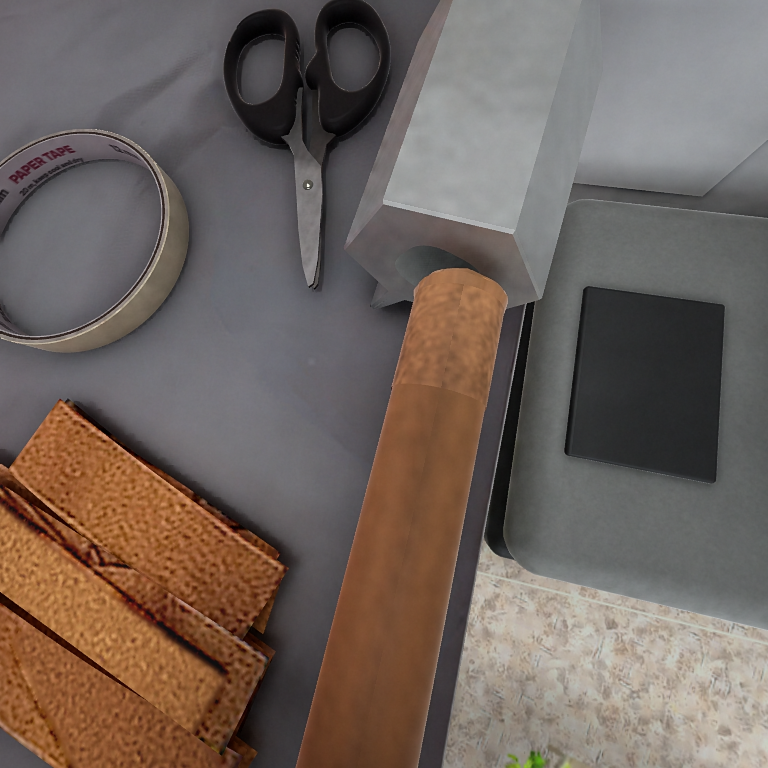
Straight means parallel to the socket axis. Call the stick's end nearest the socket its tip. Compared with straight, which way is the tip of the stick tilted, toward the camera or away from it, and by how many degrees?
Away from the camera, 5°

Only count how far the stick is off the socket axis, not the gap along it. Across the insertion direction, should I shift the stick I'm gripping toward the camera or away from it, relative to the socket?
I should shift it away from the camera.

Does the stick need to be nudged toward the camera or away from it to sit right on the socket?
Away from it

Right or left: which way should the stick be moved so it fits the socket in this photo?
left

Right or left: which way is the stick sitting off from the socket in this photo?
right

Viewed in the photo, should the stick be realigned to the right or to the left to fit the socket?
Left

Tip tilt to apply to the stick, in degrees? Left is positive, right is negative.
-4°
